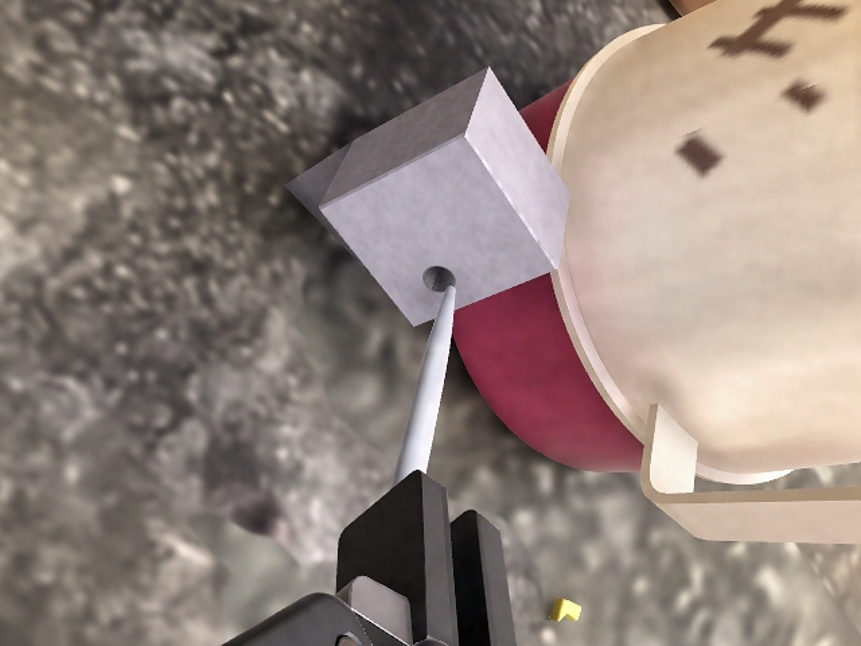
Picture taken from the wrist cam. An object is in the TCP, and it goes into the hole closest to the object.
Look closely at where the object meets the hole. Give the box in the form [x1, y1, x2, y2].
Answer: [380, 230, 530, 380]
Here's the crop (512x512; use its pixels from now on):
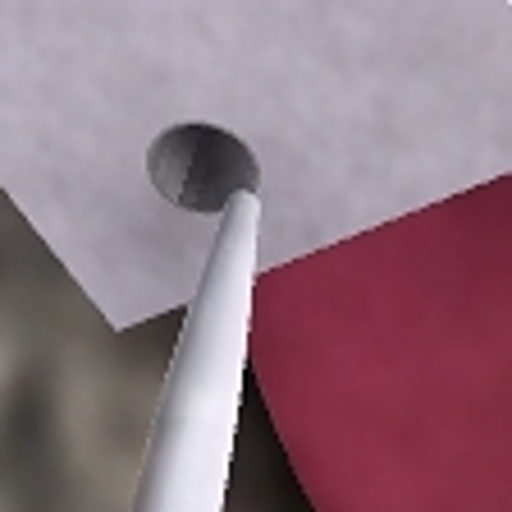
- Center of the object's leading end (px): (243, 204)
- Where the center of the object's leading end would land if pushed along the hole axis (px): (250, 180)
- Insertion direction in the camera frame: [0.20, -0.64, 0.75]
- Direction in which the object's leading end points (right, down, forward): [0.15, -0.64, 0.75]
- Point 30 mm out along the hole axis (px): (115, 442)
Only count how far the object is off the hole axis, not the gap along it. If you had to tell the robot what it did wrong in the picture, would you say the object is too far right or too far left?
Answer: I'd say it's too far right.
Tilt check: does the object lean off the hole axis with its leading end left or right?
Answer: Left
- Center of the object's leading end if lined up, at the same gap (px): (195, 192)
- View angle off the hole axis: 39°
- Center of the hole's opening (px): (202, 168)
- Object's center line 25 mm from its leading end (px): (191, 437)
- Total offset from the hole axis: 3.6 mm
